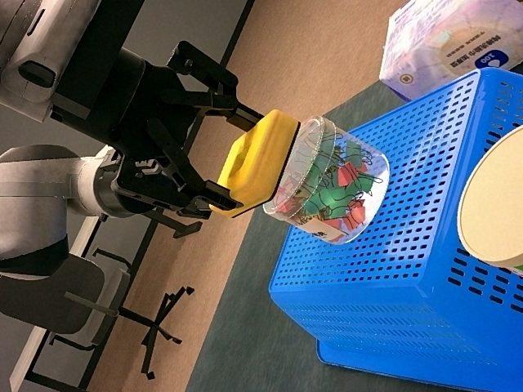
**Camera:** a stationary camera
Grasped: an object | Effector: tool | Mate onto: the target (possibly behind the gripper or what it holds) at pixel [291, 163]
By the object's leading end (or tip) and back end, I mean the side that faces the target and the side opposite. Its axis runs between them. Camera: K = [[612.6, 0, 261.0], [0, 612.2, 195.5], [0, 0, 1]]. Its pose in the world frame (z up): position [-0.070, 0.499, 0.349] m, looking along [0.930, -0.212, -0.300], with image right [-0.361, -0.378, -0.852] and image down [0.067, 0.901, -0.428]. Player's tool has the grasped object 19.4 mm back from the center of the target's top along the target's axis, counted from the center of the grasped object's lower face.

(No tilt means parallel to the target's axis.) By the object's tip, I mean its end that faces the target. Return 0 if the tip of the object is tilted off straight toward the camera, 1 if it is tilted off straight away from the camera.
0
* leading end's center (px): [264, 173]
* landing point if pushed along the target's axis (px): [283, 183]
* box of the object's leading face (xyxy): [230, 119, 303, 220]
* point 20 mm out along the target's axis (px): [272, 153]

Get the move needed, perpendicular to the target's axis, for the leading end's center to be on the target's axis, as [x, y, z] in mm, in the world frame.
[-1.0, -18.9, 0.0]

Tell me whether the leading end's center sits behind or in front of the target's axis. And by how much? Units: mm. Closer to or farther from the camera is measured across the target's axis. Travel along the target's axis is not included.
Unclear from this view: somewhere between 14.0 mm in front and 2.0 mm in front. I'd look again from closer, or from another side.

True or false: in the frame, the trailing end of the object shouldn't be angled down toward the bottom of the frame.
True

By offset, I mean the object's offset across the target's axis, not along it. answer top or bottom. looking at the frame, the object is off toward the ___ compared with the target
bottom

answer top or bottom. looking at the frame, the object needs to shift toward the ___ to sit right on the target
top

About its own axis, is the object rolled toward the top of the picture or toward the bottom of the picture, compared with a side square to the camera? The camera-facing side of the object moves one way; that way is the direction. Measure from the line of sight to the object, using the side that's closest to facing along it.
up
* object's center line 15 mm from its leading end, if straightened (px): [249, 165]
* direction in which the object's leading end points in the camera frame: [0.88, 0.41, 0.25]
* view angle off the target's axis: 71.4°

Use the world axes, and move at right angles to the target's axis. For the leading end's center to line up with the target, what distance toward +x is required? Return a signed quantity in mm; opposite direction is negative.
-1.0
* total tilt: 3.2°
